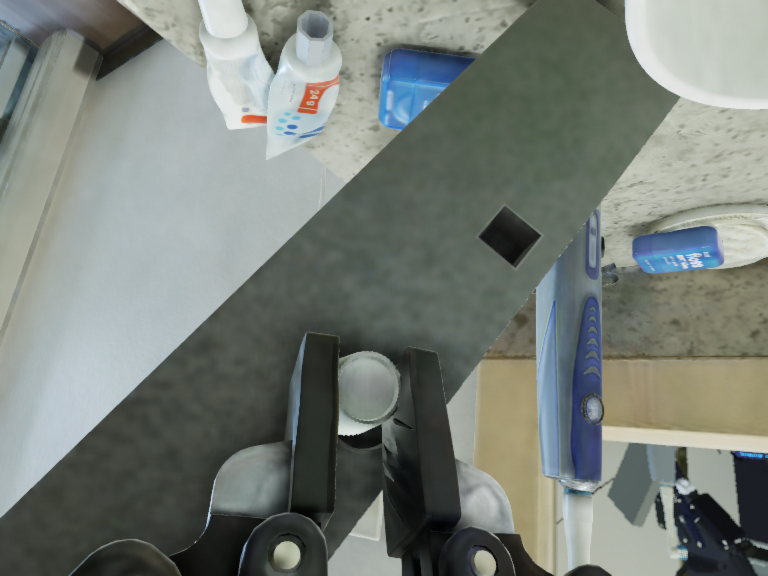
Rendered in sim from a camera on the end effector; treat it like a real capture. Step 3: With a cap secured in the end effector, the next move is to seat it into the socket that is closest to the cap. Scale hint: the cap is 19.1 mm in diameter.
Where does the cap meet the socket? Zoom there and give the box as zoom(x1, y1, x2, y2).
zoom(260, 290, 460, 490)
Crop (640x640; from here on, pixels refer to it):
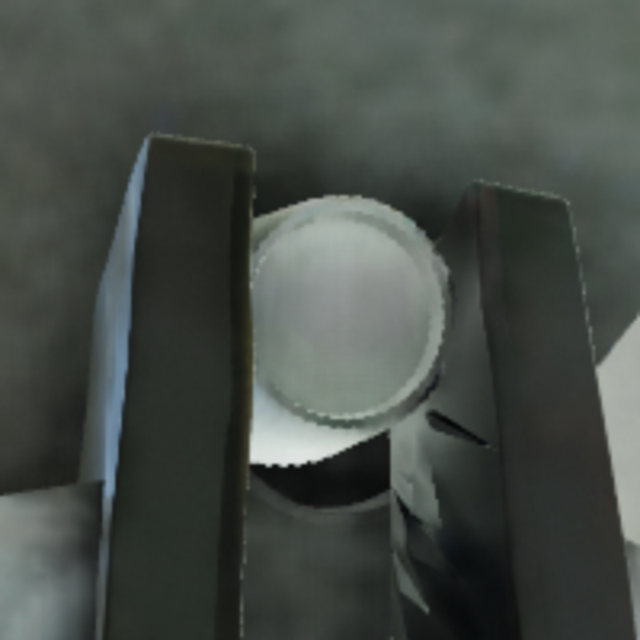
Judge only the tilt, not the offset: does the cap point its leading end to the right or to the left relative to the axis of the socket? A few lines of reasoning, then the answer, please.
Leading end at (284, 338)
10 mm back along its center line: (313, 328)
If it were straight, that would be at (296, 327)
The difference has a component of 17.5 px to the right
At about 14.02 px/mm, that's 17.5 / 14.02 = 1.2 mm
Its rear end leans asin(1.2 / 10) = 7° that way, so its leading end points to the left
So: left
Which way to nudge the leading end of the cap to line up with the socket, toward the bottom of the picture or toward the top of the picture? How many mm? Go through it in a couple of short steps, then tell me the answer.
Leading end at (284, 338), socket at (346, 378)
Gap along the axis ≈ 1.2 mm
Pushed straight in, it lands at (283, 339)
Its miss has a component of 39.2 px toward the top of the picture
Scale that way ≈ 13.18 px/mm
Offset = 39.2 / 13.18 = 3.0 mm
So: 3.0 mm down
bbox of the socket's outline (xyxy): [219, 251, 471, 512]
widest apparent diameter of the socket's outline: 261 px
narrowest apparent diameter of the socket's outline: 250 px
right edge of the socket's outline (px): (472, 379)
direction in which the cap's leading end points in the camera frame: [-0.28, 0.27, 0.92]
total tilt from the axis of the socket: 7 degrees
